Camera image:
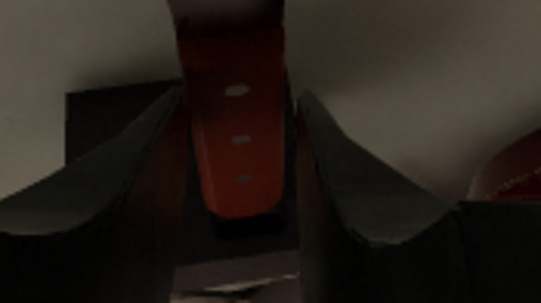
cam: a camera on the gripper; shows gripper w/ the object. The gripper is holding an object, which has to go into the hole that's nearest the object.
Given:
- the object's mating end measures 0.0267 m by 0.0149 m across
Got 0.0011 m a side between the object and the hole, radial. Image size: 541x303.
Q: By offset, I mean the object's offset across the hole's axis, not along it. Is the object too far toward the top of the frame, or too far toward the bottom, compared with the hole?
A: Too far toward the top
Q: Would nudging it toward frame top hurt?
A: Yes
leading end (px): [243, 196]
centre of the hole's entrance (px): [249, 213]
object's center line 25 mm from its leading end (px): [241, 173]
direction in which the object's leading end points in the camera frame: [-0.01, 0.49, 0.87]
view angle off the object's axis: 17°
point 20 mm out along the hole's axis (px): [247, 198]
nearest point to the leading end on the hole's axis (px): [248, 204]
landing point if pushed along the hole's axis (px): [244, 205]
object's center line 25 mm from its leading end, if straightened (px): [240, 174]
